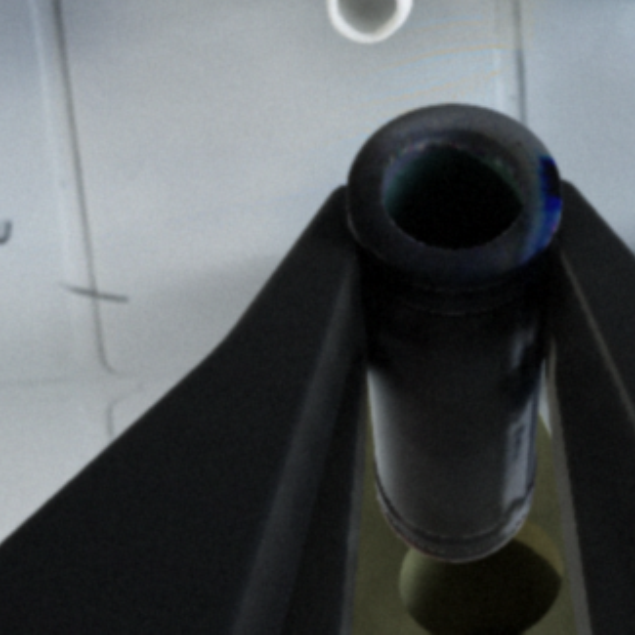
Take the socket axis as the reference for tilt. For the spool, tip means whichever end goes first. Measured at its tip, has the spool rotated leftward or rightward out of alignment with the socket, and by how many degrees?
Leftward, 3°
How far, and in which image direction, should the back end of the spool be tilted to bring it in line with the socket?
3° to the left
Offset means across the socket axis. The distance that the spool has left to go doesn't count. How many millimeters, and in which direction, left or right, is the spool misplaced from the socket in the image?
1.7 mm, left
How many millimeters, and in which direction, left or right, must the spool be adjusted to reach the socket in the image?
1.7 mm, right
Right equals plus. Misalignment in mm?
-1.7 mm
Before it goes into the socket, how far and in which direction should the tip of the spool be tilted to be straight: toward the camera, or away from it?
28° toward the camera
